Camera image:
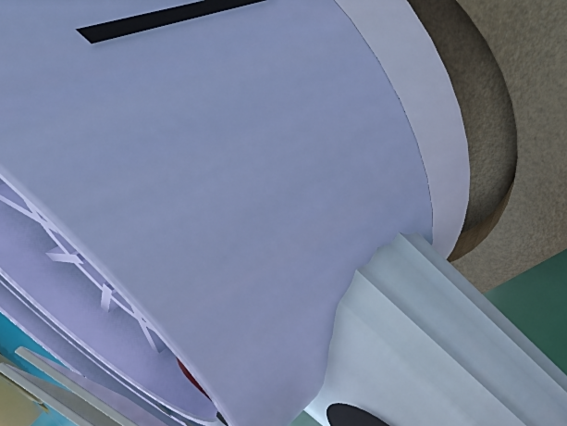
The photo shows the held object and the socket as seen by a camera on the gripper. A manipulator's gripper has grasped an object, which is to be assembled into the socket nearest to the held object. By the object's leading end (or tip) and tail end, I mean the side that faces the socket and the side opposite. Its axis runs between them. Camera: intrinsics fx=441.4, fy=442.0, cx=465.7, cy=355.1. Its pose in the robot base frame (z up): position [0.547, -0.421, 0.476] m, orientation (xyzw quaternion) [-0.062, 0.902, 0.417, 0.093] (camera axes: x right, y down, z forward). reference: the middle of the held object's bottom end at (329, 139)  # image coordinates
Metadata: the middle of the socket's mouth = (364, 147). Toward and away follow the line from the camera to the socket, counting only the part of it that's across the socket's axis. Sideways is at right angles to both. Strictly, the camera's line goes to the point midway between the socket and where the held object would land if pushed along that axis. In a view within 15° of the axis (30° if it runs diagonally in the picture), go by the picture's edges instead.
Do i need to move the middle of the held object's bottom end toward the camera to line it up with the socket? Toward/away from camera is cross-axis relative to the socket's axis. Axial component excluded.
no
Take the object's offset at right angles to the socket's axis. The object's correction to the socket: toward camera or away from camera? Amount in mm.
Away from camera, 4.5 mm.
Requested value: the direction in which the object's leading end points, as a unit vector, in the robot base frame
[-0.27, 0.01, -0.96]
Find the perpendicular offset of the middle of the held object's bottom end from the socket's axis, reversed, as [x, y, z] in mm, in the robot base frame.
[-0.9, 7.3, 0.0]
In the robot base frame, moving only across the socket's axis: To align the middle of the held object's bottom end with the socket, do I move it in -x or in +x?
-x
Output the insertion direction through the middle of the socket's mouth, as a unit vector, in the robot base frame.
[0.00, 0.00, -1.00]
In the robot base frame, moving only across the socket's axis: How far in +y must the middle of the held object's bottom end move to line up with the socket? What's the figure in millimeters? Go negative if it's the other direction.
7.3
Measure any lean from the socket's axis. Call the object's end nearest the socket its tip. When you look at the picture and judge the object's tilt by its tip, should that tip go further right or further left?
The tip should go further left.
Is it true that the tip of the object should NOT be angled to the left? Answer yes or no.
no
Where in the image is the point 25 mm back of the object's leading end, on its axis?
(226, 197)
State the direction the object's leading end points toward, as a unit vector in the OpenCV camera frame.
[0.48, -0.66, 0.59]
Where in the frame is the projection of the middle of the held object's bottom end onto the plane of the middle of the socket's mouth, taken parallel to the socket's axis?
(355, 112)
